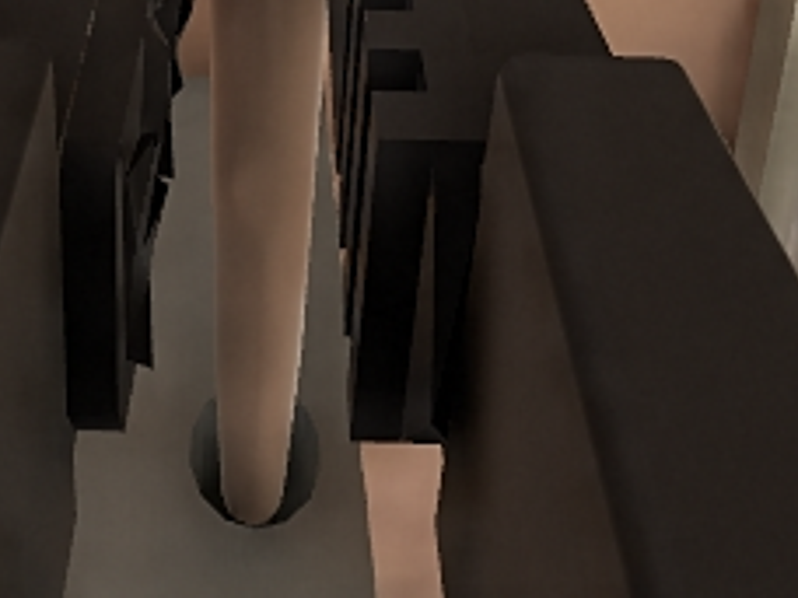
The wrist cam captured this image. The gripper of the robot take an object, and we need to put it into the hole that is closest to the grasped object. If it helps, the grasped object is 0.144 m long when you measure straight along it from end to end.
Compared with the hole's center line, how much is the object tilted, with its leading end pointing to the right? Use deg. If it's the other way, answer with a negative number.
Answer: 1
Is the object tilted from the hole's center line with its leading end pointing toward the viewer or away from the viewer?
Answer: away
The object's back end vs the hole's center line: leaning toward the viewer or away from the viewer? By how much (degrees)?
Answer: 7 degrees toward
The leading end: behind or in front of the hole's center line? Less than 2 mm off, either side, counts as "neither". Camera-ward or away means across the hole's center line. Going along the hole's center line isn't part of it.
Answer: in front
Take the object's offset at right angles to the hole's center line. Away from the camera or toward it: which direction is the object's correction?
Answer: Away from the camera.
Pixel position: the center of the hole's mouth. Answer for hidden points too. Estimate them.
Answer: [254, 451]
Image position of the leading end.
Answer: [252, 495]
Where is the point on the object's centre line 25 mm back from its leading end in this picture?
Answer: [258, 306]
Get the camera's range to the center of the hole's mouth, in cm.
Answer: 12.9 cm
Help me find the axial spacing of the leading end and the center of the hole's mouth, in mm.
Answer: 2.2
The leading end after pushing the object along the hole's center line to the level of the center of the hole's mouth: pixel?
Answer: [251, 513]
